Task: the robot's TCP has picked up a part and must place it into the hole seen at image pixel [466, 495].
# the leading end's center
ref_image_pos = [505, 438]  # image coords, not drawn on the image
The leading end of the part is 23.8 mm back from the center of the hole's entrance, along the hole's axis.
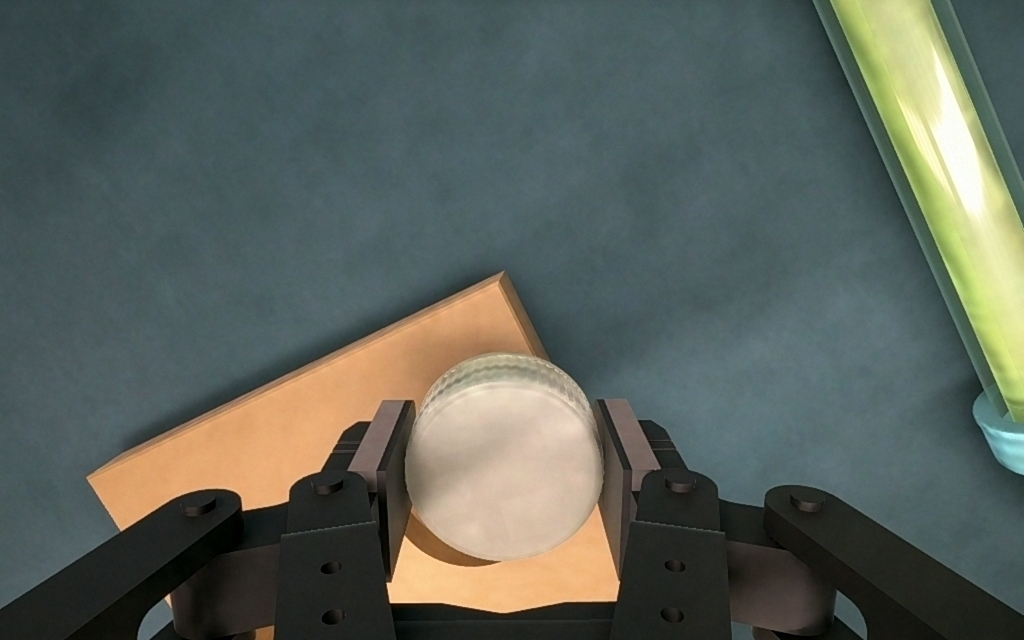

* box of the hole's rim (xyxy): [387, 419, 547, 566]
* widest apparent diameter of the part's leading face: 181 px
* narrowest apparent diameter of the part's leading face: 168 px
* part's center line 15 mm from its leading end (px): [504, 467]
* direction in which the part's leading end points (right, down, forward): [0.00, -0.23, 0.97]
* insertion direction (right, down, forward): [0.08, -0.23, 0.97]
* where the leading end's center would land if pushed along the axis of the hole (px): [514, 401]
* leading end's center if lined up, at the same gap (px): [451, 543]
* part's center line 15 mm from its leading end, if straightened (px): [498, 467]
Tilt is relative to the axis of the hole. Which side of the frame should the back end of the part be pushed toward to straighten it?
Left
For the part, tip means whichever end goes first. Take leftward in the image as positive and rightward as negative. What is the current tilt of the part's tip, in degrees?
4°
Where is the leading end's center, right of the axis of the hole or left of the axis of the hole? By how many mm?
right, 6 mm
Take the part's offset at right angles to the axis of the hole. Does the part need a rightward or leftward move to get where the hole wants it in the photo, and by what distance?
Leftward, 6 mm
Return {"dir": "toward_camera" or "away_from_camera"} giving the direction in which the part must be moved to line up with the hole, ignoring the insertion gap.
{"dir": "away_from_camera"}
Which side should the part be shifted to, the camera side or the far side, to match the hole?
The far side, 30 mm.
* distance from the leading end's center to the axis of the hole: 30 mm
